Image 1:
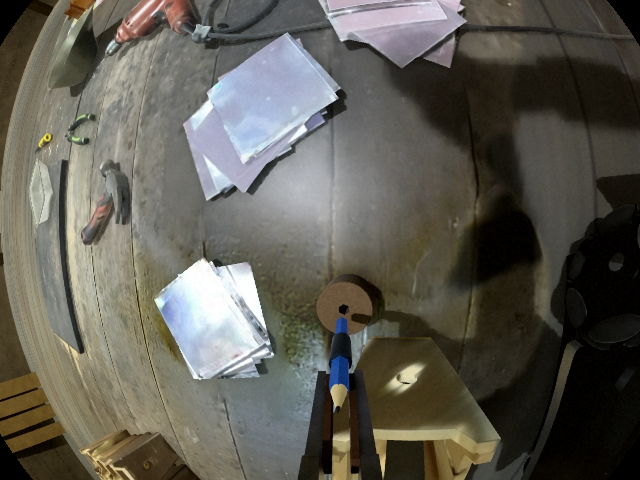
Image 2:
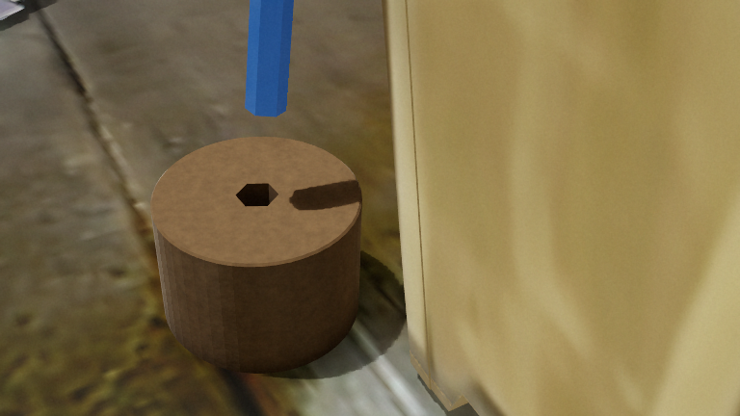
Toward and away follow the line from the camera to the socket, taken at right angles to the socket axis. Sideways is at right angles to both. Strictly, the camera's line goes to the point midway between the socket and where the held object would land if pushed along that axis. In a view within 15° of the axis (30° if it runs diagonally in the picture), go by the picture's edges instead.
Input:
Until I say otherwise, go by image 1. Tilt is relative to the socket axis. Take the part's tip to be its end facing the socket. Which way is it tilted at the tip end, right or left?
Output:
left

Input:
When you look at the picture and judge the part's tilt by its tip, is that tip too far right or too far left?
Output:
The tip is too far left.

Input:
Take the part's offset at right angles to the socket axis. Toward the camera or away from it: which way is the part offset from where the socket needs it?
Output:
Away

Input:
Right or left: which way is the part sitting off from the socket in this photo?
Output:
right

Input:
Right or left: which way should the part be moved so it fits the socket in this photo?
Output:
left

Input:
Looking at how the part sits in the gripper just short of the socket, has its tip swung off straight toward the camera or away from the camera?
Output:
Its tip has swung 10° away from the camera.
